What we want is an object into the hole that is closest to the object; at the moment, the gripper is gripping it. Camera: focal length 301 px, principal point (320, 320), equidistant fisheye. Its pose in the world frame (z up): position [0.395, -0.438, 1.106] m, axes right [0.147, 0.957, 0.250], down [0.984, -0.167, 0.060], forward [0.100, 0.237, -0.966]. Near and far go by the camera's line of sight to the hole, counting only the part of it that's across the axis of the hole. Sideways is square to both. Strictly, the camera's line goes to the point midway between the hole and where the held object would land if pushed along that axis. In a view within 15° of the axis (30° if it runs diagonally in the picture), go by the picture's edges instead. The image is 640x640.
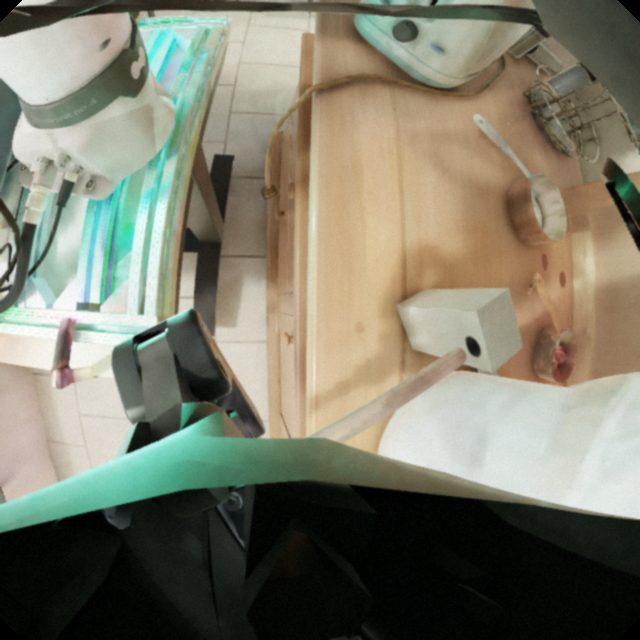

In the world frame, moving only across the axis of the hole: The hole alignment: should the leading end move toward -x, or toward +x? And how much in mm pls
+x, 0.5 mm
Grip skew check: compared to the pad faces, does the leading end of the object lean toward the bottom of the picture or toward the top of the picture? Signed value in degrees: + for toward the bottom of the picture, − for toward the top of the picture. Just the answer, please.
-1
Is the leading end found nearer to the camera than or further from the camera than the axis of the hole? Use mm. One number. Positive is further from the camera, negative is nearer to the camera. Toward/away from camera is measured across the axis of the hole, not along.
0.0
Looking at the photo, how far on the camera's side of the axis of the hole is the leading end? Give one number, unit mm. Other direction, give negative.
0.0
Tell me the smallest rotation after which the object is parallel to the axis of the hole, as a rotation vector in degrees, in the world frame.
[4, 1, 2]
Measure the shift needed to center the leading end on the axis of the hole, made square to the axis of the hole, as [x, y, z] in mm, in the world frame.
[0.5, 0.1, 0.3]
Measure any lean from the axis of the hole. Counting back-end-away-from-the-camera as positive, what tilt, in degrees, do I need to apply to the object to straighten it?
4 degrees
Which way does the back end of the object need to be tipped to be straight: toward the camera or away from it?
The back end needs to be tipped away from the camera.
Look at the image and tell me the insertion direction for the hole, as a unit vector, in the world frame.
[-0.29, 0.96, 0.00]
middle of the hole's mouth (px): (472, 346)
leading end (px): (462, 353)
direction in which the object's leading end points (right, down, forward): [0.87, -0.42, 0.27]
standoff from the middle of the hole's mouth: 9.8 mm
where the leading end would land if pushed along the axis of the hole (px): (472, 346)
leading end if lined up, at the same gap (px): (462, 354)
